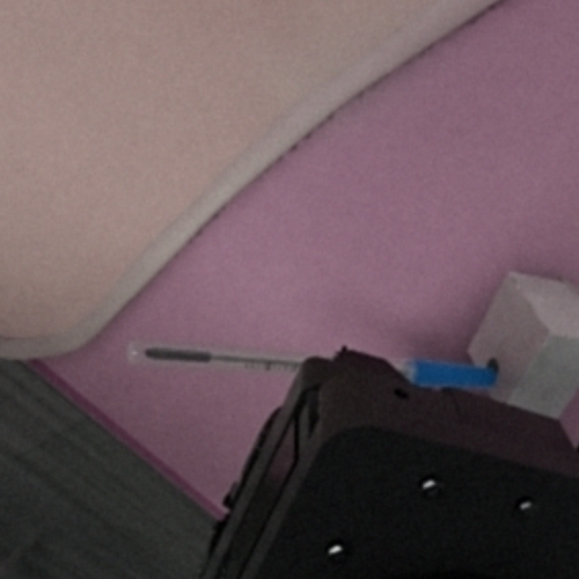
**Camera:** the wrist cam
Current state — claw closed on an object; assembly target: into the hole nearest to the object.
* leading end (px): (490, 378)
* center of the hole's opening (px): (492, 369)
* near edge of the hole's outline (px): (498, 369)
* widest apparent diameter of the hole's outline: 24 px
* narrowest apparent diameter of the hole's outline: 13 px
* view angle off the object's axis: 43 deg
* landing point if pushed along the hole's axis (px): (495, 378)

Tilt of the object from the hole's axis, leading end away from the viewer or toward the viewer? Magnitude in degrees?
away, 14 deg

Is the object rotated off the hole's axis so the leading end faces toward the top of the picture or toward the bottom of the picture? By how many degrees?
0 deg

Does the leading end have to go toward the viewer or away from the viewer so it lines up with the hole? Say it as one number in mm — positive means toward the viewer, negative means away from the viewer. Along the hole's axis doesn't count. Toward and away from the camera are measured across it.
-3.2

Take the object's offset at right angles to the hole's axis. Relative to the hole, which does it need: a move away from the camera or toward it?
away
